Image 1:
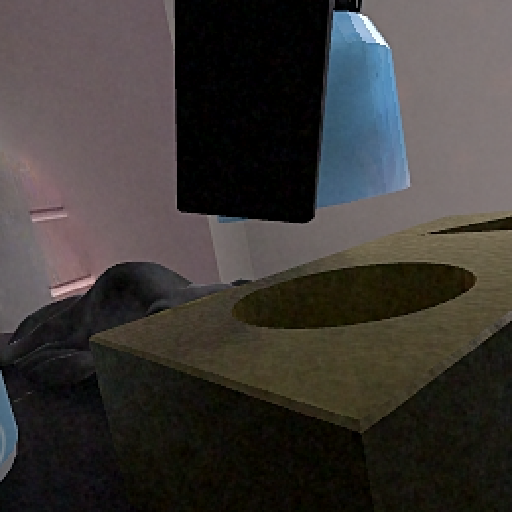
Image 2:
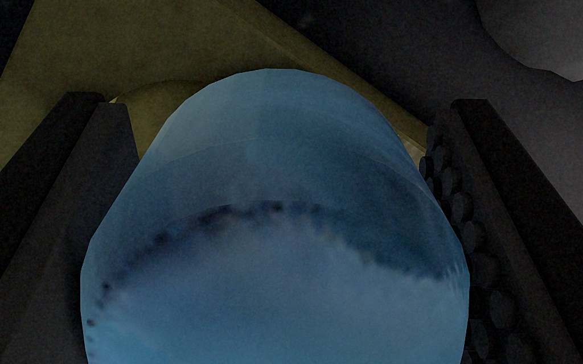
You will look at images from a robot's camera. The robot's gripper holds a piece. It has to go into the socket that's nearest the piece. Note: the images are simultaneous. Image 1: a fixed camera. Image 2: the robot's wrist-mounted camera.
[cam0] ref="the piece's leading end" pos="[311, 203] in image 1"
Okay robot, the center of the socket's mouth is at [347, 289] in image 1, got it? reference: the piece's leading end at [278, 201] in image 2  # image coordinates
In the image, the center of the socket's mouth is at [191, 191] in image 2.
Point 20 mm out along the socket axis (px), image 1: [329, 173]
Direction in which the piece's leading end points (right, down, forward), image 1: [0.19, 0.97, 0.16]
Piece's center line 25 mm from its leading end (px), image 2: [276, 322]
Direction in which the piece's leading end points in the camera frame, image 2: [-0.02, -0.44, 0.90]
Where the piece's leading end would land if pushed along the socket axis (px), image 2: [278, 160]
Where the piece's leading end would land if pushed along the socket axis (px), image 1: [323, 274]

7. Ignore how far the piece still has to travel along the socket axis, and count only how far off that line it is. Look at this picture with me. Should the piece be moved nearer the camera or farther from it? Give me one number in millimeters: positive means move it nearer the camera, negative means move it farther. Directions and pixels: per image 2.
-9 mm

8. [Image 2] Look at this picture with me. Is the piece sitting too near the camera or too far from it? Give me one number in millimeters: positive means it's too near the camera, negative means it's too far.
+9 mm
